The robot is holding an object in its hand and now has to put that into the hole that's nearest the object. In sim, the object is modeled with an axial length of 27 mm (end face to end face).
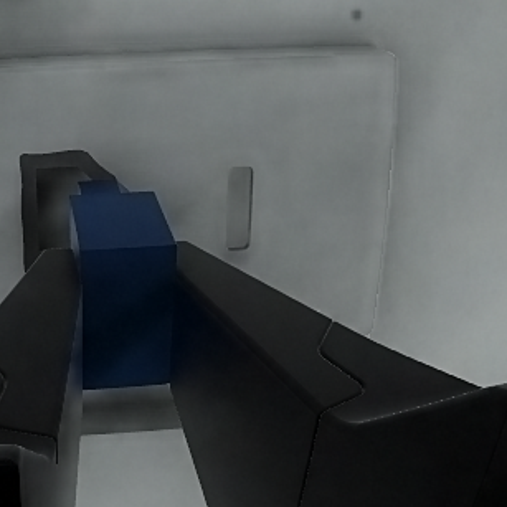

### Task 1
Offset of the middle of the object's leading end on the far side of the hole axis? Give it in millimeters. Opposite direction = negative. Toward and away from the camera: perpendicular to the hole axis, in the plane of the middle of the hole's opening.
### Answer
2

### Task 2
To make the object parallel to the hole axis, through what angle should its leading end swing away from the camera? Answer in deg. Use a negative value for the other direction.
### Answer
5

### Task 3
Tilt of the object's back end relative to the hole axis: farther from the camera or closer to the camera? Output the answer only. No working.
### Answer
farther
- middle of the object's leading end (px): (103, 229)
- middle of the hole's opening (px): (69, 223)
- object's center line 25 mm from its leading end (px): (125, 314)
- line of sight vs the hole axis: 21 degrees
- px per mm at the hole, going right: 6.4
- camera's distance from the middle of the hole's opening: 12.5 cm
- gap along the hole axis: 1 mm
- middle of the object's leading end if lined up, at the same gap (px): (70, 225)
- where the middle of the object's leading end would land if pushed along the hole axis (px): (103, 226)
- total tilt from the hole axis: 5 degrees
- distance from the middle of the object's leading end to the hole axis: 5 mm
